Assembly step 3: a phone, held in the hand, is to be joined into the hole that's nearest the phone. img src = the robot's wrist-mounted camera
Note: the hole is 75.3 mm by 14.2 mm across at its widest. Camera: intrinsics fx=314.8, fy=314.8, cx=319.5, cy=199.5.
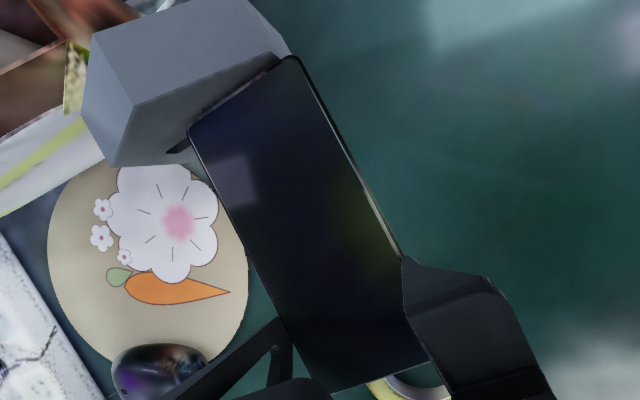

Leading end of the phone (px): (238, 92)
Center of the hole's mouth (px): (217, 121)
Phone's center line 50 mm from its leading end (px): (284, 180)
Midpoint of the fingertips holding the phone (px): (343, 298)
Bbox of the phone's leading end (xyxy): [183, 50, 296, 127]
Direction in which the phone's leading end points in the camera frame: [-0.46, -0.89, 0.02]
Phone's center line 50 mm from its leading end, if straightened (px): (287, 179)
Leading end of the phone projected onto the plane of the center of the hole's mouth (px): (236, 88)
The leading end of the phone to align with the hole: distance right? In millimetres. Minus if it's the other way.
-18
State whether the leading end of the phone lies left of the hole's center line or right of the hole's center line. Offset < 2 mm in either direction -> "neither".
Right
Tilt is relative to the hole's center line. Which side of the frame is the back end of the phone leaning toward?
Left
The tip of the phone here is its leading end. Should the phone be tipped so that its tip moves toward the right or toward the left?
Its tip should move toward the left.
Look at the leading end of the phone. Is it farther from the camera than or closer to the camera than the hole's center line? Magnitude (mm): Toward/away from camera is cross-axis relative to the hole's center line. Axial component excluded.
Closer, 30 mm
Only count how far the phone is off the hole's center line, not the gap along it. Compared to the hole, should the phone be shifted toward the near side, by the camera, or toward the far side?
Toward the far side, 30 mm.
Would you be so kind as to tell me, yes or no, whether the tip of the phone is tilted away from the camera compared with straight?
Yes
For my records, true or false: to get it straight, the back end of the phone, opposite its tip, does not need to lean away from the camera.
False
